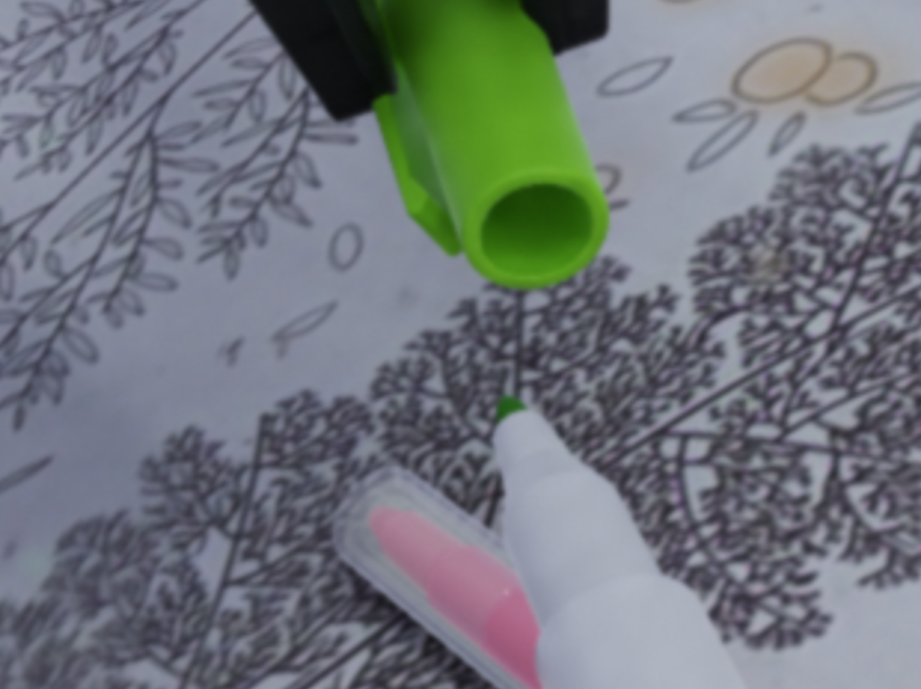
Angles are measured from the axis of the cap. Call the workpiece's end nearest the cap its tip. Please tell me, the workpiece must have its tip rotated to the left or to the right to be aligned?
To the right.

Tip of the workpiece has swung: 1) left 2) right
1

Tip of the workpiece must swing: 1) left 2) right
2

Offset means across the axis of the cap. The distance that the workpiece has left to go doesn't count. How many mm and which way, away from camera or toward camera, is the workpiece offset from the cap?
8 mm toward the camera.

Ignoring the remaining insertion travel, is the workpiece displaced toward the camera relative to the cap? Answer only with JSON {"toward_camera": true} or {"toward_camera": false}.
{"toward_camera": true}

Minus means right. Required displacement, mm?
-6 mm

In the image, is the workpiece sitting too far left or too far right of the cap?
Left

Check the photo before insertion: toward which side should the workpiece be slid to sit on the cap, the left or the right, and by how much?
The right, 6 mm
